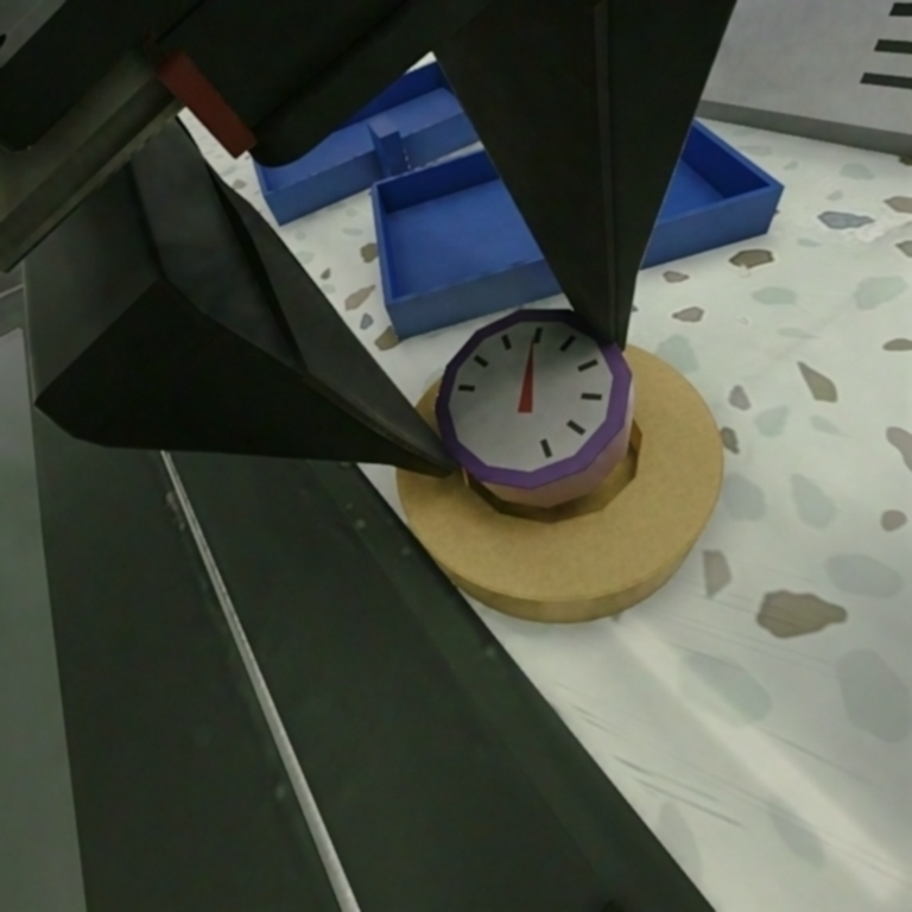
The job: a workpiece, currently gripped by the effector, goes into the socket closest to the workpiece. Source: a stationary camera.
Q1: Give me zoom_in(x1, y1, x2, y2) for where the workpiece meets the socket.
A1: zoom_in(380, 300, 780, 700)
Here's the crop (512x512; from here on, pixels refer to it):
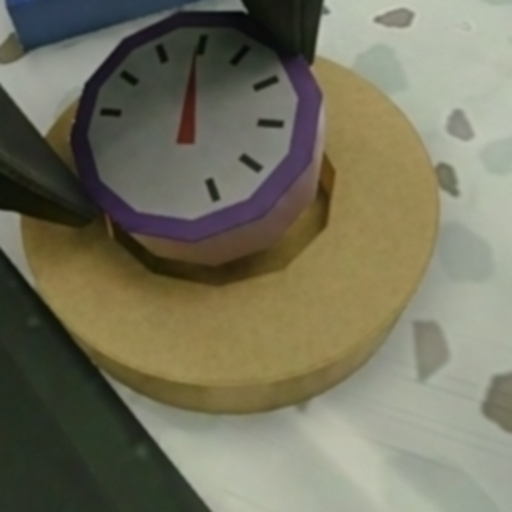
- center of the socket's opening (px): [212, 179]
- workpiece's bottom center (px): [206, 158]
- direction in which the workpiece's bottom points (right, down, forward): [0.36, 0.31, 0.88]
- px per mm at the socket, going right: 4.5
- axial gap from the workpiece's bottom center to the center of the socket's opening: 8 mm
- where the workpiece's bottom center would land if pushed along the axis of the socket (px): [208, 180]
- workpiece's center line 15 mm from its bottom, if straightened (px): [202, 111]
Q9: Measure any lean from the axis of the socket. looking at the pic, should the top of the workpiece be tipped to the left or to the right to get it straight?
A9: right
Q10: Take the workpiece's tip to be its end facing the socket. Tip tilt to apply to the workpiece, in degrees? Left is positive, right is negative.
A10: +9.0°
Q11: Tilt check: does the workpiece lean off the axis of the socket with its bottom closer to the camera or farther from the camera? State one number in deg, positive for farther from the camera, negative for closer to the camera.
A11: 14.1
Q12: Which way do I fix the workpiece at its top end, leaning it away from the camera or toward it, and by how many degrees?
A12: Away from the camera, 14.1°
